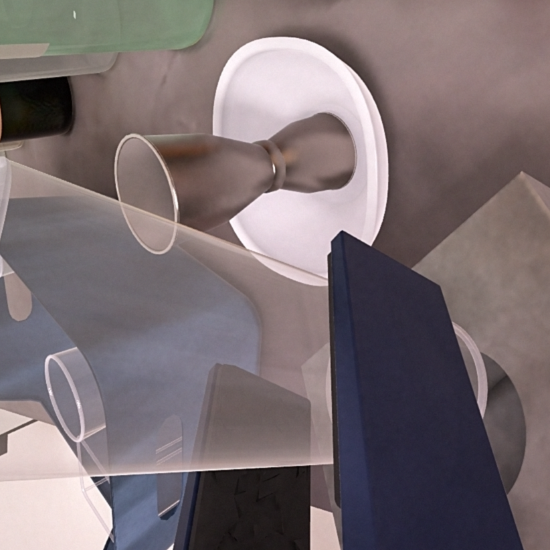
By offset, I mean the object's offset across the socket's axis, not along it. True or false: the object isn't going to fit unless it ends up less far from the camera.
True

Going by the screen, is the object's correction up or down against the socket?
The correction is down on the screen.

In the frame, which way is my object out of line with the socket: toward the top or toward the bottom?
top
